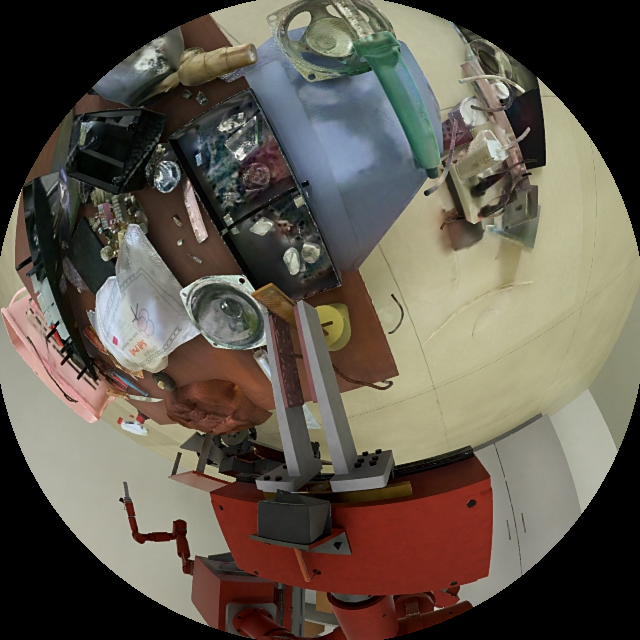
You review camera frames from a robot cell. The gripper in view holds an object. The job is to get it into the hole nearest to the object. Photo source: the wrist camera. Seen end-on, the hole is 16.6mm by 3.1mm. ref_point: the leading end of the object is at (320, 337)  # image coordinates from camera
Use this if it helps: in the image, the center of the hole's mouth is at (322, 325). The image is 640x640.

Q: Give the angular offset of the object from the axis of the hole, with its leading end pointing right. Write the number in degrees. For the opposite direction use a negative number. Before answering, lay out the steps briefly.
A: Leading end at (320, 337)
50 mm back along its center line: (284, 309)
If it were straight, that would be at (292, 321)
The difference has a component of 9.1 px left
At about 1.57 px/mm, that's 9.1 / 1.57 = 5.8 mm
Its back end leans asin(5.8 / 50) = 7° that way, so its leading end points right
So: 7
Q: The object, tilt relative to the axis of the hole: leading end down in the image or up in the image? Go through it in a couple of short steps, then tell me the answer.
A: Leading end at (320, 337)
50 mm back along its center line: (284, 309)
If it were straight, that would be at (292, 321)
The difference has a component of 14.3 px up in the image
At about 1.68 px/mm, that's 14.3 / 1.68 = 8.5 mm
Its back end leans asin(8.5 / 50) = 10° that way, so its leading end points down in the image
So: down
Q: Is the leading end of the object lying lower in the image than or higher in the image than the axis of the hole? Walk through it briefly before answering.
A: Leading end at (320, 337), hole at (322, 325)
Gap along the axis ≈ 3.5 mm
Pushed straight in, it lands at (321, 338)
Its miss has a component of 12.6 px down in the image
Scale that way ≈ 1.25 px/mm
Offset = 12.6 / 1.25 = 10.1 mm
So: lower
